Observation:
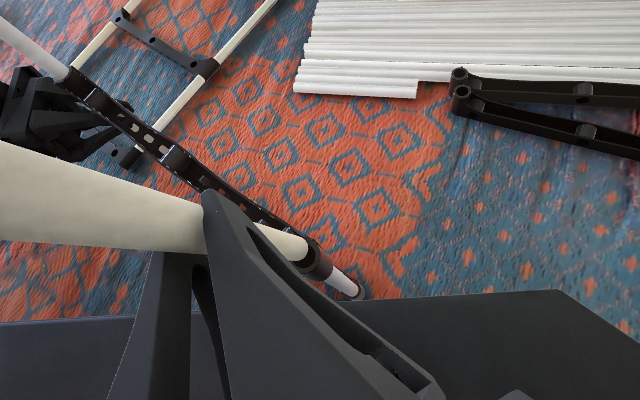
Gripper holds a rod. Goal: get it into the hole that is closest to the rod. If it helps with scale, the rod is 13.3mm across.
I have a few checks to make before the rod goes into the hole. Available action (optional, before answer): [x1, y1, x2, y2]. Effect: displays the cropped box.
[230, 190, 330, 290]
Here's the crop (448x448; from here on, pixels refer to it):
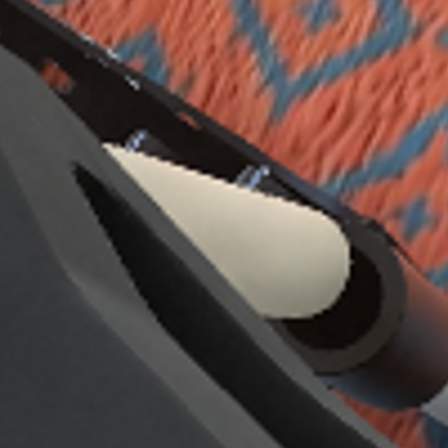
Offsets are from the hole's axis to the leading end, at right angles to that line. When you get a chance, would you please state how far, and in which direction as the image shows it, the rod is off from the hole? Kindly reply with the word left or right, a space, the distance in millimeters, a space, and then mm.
left 3 mm
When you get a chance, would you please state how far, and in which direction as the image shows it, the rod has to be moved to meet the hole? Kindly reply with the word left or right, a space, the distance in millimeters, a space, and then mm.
right 3 mm
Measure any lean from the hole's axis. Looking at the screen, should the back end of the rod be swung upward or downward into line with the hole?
upward
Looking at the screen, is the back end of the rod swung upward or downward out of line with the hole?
downward
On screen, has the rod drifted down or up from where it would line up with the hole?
Up
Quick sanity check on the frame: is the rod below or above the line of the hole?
Above
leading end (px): (297, 262)
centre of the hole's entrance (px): (330, 296)
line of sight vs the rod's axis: 17°
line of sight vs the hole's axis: 20°
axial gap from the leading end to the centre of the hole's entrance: 5 mm
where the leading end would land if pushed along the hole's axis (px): (309, 270)
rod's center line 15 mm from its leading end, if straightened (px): (256, 233)
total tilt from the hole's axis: 10°
